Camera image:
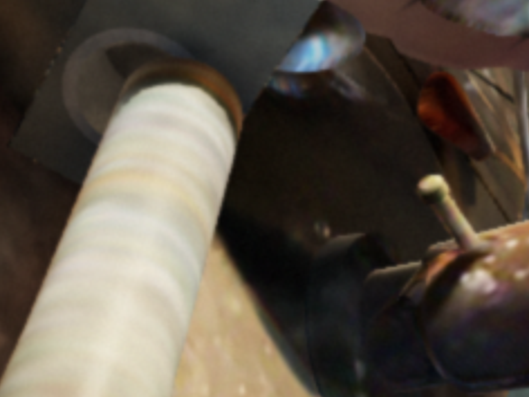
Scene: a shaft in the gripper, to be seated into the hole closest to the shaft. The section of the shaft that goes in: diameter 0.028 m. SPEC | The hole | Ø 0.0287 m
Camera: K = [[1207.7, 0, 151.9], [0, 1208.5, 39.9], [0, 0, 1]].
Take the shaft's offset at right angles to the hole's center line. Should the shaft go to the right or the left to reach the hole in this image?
The left

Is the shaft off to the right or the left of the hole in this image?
The right

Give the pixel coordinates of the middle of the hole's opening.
(136, 96)

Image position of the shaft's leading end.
(181, 109)

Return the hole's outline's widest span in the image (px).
126

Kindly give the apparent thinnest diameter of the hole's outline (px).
104

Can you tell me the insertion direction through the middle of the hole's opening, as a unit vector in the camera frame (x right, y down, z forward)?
[0.21, -0.47, 0.85]

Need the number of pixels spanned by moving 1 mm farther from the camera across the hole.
3.7

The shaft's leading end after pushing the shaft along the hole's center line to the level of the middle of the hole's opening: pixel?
(182, 106)

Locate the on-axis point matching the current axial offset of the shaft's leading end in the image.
(135, 99)
